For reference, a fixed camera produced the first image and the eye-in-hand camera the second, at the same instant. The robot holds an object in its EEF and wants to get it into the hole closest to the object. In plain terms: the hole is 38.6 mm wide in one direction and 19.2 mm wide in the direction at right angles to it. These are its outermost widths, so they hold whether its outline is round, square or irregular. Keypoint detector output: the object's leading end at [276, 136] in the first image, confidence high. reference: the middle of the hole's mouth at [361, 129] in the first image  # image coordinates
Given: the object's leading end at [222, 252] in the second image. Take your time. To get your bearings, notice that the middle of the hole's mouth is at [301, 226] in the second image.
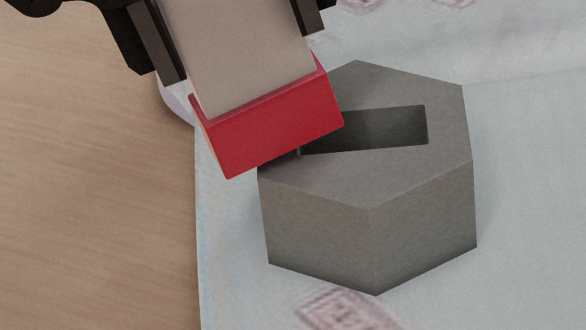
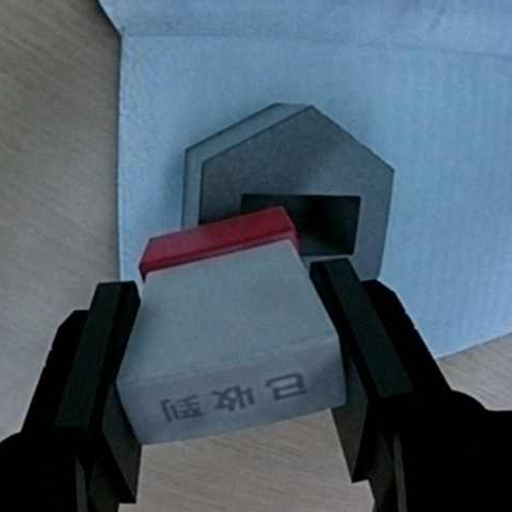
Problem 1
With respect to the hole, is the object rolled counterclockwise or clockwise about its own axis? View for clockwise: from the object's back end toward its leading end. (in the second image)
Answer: Counterclockwise
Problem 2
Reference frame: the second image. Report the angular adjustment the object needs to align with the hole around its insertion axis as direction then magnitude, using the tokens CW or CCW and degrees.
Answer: CW 18
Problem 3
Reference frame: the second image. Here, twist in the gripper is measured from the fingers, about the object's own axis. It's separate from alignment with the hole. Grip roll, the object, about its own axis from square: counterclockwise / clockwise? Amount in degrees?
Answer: Counterclockwise, 8 deg
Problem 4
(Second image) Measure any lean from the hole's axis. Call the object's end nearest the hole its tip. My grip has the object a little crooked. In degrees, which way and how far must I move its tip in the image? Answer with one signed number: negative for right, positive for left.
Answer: 11°
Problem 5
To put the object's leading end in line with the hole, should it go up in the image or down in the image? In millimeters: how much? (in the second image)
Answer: Up, 4.6 mm
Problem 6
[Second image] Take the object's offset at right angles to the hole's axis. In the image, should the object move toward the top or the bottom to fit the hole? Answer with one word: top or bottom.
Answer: top
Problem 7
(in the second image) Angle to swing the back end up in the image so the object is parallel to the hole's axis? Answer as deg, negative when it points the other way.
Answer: 1
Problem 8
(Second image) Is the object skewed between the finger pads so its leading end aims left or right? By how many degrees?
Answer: 0 deg
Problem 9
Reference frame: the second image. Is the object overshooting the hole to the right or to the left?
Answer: left
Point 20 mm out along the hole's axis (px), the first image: [356, 75]
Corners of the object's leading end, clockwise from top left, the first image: [208, 146], [324, 92], [345, 126], [227, 181]
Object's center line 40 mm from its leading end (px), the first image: [235, 31]
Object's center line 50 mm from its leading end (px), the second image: [229, 348]
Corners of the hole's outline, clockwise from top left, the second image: [241, 193], [361, 195], [353, 255], [236, 257]
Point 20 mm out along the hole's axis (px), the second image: [329, 246]
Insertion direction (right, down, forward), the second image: [-0.18, -0.15, 0.97]
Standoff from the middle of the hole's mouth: 5.1 mm
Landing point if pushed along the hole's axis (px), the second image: [218, 246]
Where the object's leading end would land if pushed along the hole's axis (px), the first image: [278, 150]
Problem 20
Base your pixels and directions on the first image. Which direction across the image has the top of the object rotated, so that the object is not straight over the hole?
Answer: Left
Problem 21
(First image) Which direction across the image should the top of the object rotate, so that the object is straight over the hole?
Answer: Right
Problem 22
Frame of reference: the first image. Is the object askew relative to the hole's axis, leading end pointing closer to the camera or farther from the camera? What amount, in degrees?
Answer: Farther, 2 deg
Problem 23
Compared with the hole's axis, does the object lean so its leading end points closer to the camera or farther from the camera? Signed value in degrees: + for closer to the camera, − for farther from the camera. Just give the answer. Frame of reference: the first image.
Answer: -2
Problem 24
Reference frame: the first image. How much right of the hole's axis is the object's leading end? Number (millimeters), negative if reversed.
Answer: -25.0
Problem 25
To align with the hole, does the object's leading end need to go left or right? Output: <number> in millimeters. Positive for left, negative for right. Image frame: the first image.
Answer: -25.0
